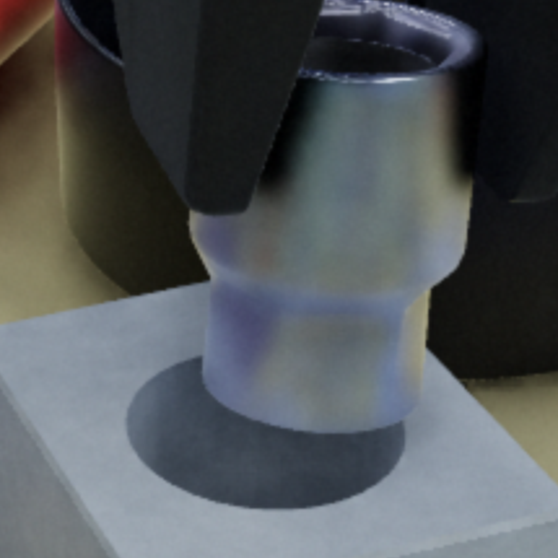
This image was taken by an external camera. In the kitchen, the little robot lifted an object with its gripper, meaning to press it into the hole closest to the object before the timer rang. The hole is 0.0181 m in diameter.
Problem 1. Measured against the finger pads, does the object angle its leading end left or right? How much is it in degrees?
1° right
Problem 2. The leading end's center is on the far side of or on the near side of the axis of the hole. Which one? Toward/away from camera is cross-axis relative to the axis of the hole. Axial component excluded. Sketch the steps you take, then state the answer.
Leading end at (310,385), hole at (263,426)
Gap along the axis ≈ 1.4 mm
Pushed straight in, it lands at (309,402)
Its miss has a component of 26.7 px to the far side
Scale that way ≈ 8.64 px/mm
Offset = 26.7 / 8.64 = 3.1 mm
Answer: Far side
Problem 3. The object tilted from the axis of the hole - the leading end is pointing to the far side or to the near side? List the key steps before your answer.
Leading end at (310,385)
20 mm back along its center line: (337,104)
If it were straight, that would be at (325,124)
The difference has a component of 23.6 px to the far side
At about 7.47 px/mm, that's 23.6 / 7.47 = 3.2 mm
Its rear end leans asin(3.2 / 20) = 9° that way, so its leading end points to the near side
Answer: Near side
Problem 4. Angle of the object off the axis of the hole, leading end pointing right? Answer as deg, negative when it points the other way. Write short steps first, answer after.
Leading end at (310,385)
20 mm back along its center line: (337,104)
If it were straight, that would be at (325,124)
The difference has a component of 11.8 px right
At about 16.33 px/mm, that's 11.8 / 16.33 = 0.7 mm
Its rear end leans asin(0.7 / 20) = 2° that way, so its leading end points left
Answer: -2
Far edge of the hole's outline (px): (268,350)
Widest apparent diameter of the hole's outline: 280 px
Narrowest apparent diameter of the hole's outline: 158 px
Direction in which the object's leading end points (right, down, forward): [0.01, 0.93, 0.37]
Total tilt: 9°
